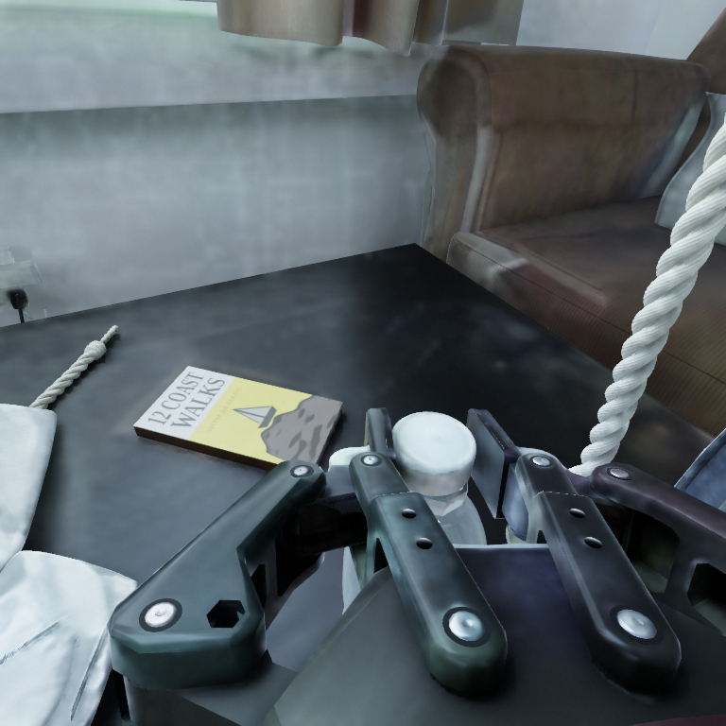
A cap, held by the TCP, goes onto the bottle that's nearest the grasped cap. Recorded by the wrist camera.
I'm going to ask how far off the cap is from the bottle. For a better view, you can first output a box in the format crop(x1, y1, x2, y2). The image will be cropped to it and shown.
crop(370, 400, 500, 530)
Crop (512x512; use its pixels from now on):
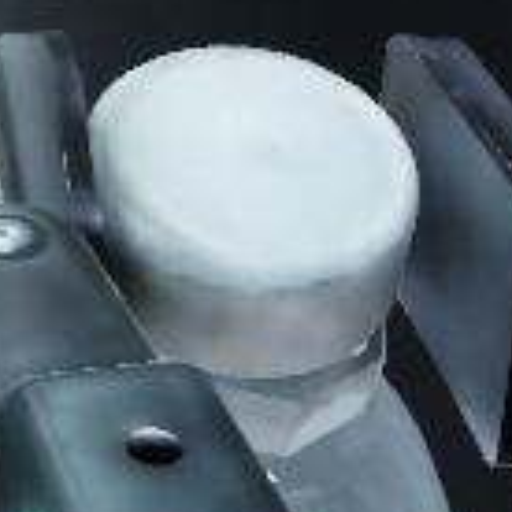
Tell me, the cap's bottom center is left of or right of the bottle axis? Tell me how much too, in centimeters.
Left, 0.31 cm
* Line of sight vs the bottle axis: 39 deg
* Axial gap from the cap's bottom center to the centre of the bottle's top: 0.42 cm
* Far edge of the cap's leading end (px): [262, 135]
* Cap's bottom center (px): [233, 245]
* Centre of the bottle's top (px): [259, 287]
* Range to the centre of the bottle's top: 16.9 cm
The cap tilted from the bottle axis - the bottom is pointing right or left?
Right
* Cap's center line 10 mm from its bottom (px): [246, 168]
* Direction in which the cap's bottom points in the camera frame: [-0.03, 0.81, 0.59]
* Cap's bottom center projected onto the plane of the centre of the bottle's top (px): [227, 274]
